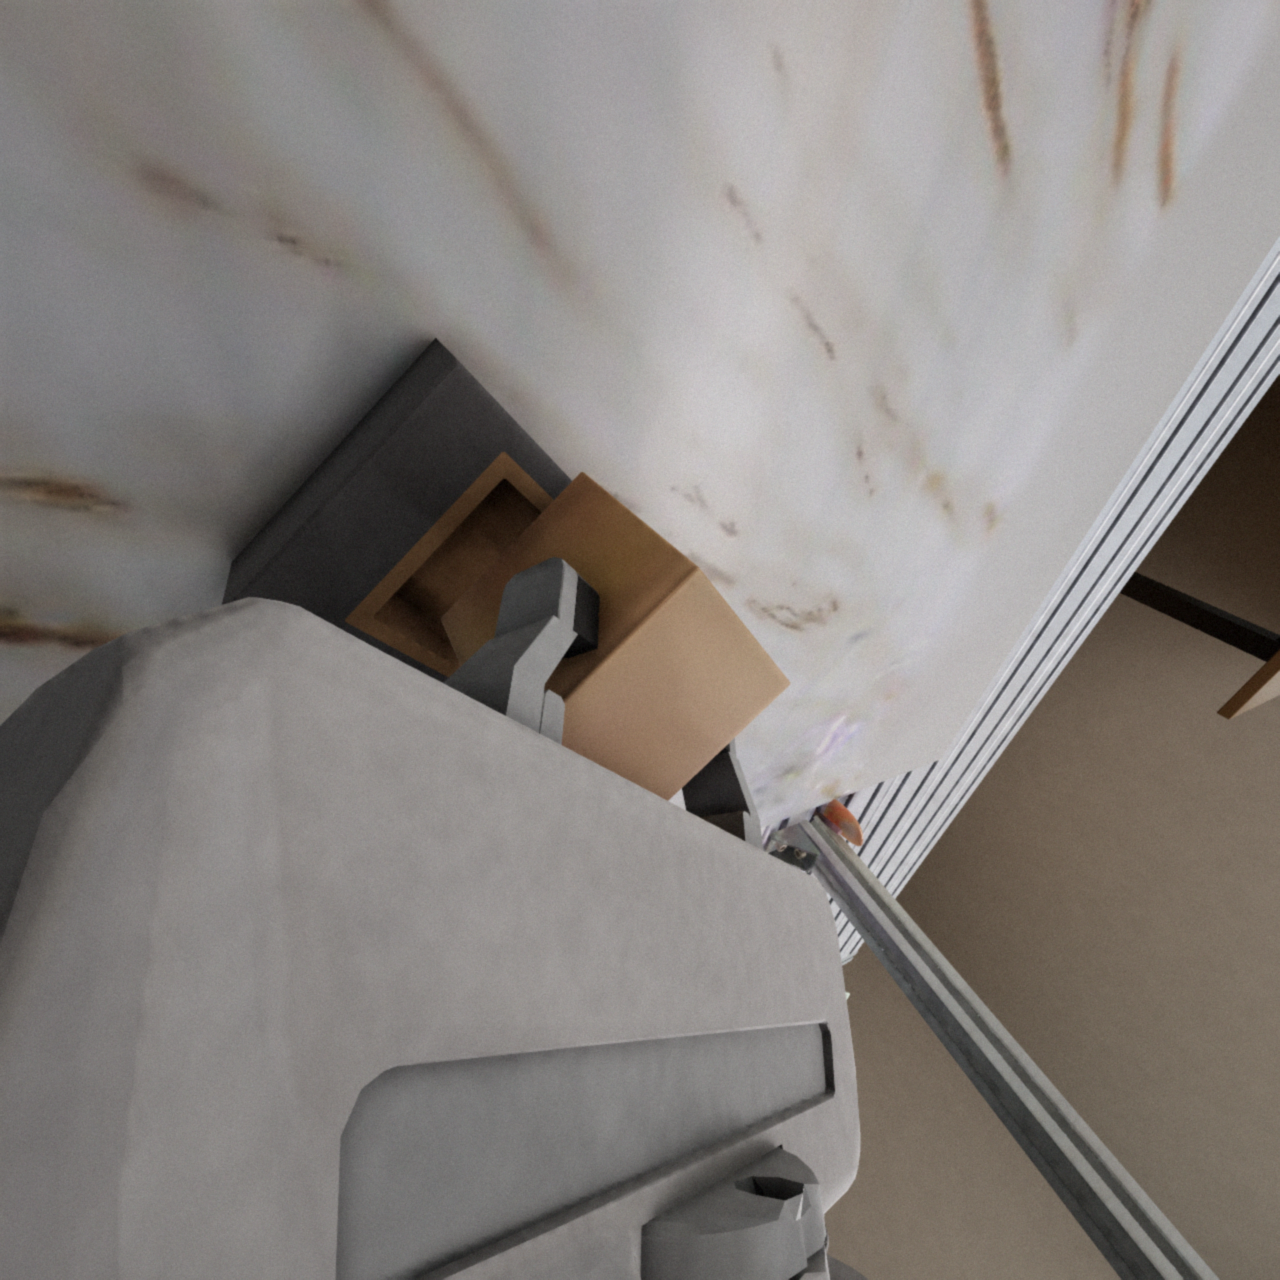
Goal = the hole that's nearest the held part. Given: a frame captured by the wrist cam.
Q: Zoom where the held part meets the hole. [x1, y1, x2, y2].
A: [130, 140, 750, 760]
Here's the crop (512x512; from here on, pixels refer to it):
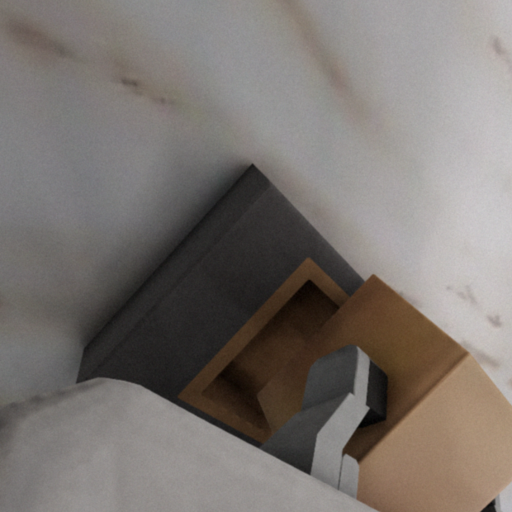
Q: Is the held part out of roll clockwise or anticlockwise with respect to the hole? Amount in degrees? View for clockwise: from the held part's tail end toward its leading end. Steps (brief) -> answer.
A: Across its leading end, its midline runs from [313, 433] to [419, 326]
Matched to the hole, that would run from [314, 433] to [418, 325]
So it's rolled about 1° clockwise
Final answer: 1° clockwise
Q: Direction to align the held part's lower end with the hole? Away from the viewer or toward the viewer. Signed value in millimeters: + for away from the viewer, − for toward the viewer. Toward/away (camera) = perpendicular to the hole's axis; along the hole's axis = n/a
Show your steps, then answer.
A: Leading end at [365, 380], hole at [311, 380]
Gap along the axis ≈ 20.9 mm
Pushed straight in, it lands at [349, 355]
Its miss has a component of 4.0 px toward the viewer
Scale that way ≈ 1.98 px/mm
Offset = 4.0 / 1.98 = 2.0 mm
Final answer: +2.0
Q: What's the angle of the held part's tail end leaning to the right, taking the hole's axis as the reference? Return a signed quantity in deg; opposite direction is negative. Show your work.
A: Leading end at [365, 380]
50 mm back along its center line: [425, 456]
If it were straight, that would be at [419, 460]
The difference has a component of 6.8 px to the right
At about 3.16 px/mm, that's 6.8 / 3.16 = 2.2 mm
Its tail end leans asin(2.2 / 50) = 3° that way, so its leading end points to the left
Final answer: +3
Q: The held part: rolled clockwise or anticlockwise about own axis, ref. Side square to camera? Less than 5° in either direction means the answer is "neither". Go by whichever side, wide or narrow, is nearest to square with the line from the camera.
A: anticlockwise
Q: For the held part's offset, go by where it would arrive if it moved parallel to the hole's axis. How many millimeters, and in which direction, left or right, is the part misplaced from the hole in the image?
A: 19.1 mm, right
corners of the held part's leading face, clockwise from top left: [373, 272], [456, 368], [360, 462], [253, 395]
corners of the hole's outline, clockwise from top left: [309, 278], [405, 369], [313, 458], [197, 394]
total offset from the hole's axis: 19.2 mm
